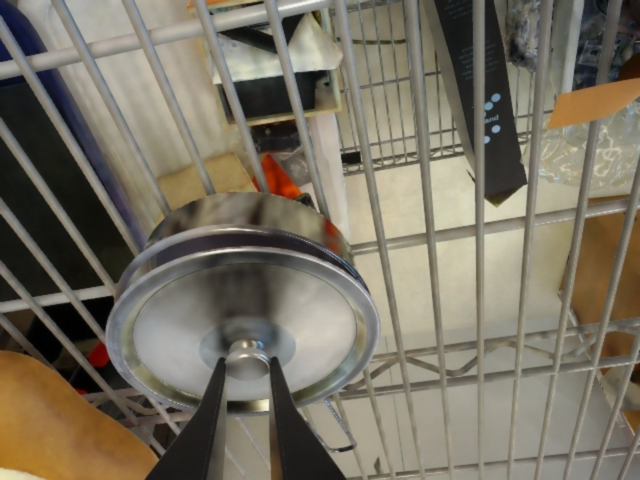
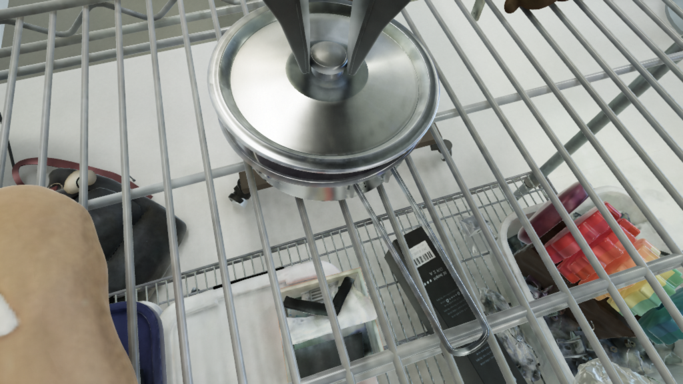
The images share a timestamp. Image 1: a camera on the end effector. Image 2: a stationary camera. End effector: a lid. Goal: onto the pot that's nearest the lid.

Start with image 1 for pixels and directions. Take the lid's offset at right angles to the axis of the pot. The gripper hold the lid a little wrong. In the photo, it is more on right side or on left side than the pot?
Right side

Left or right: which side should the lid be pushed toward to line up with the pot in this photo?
left

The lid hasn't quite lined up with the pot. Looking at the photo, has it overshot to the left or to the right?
It has overshot to the right.

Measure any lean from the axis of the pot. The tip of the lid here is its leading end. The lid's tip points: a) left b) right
a
